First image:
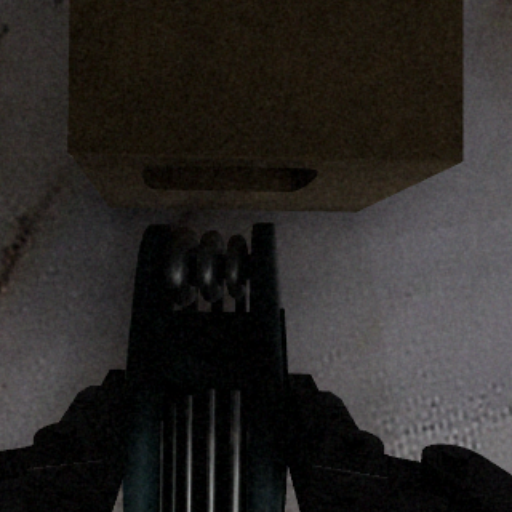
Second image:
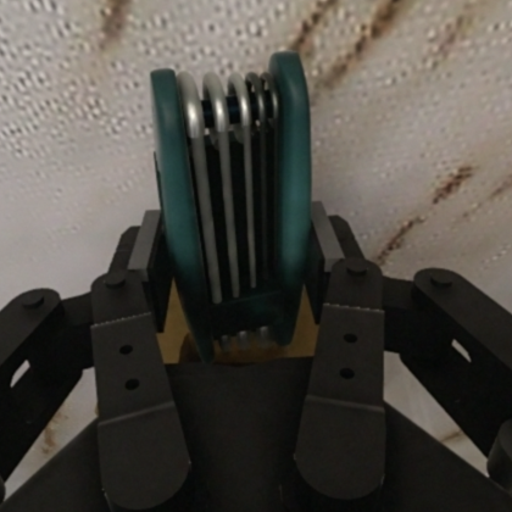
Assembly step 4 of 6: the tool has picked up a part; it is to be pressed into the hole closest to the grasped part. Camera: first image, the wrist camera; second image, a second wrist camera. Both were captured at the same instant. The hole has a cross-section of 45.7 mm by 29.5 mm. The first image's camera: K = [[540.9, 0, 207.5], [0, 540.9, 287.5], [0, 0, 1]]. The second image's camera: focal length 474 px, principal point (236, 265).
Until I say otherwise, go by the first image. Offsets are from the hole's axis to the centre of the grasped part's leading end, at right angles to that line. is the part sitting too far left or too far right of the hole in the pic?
too far left

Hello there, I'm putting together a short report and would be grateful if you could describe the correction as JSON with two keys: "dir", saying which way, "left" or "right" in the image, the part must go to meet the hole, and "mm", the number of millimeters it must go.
{"dir": "right", "mm": 4.3}
